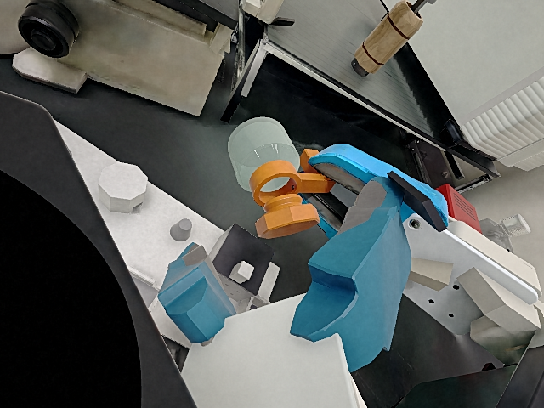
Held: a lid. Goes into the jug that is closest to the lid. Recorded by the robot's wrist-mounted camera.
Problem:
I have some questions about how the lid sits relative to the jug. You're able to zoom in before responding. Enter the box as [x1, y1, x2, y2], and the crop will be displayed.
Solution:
[230, 160, 330, 260]
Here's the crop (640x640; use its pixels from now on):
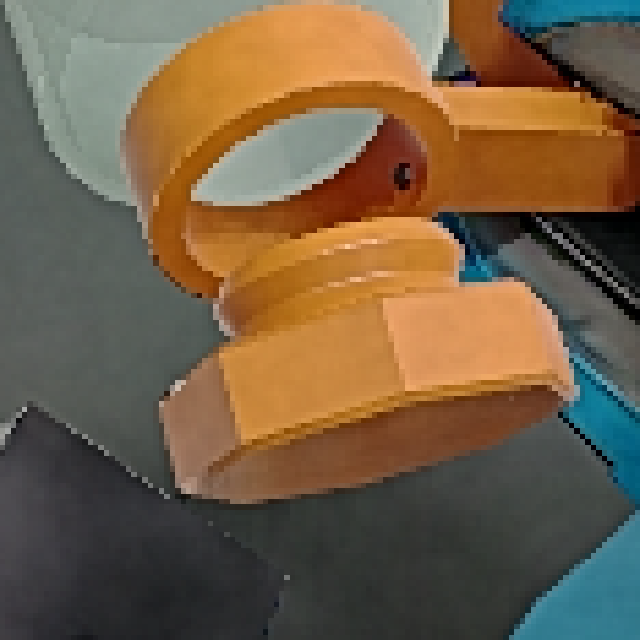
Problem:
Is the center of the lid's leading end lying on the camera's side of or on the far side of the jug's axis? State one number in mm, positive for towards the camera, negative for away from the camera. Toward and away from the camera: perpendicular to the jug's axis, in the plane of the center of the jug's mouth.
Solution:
0
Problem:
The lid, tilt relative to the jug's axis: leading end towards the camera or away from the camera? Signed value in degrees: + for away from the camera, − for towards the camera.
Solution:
-18
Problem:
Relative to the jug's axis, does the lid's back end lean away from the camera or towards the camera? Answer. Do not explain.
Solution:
away
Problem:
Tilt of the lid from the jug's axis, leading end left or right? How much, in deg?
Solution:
8 degrees right
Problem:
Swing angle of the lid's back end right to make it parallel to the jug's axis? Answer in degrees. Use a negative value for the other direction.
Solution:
8
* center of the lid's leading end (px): [332, 263]
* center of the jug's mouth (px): [307, 200]
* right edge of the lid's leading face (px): [450, 230]
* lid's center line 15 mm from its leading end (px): [365, 382]
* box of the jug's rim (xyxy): [184, 108, 428, 284]
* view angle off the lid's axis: 73 degrees
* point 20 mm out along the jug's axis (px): [362, 326]
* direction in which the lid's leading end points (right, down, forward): [-0.24, -0.93, 0.28]
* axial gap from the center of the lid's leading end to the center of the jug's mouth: 10 mm
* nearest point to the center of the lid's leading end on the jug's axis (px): [334, 262]
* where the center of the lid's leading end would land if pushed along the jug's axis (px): [306, 202]
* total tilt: 20 degrees
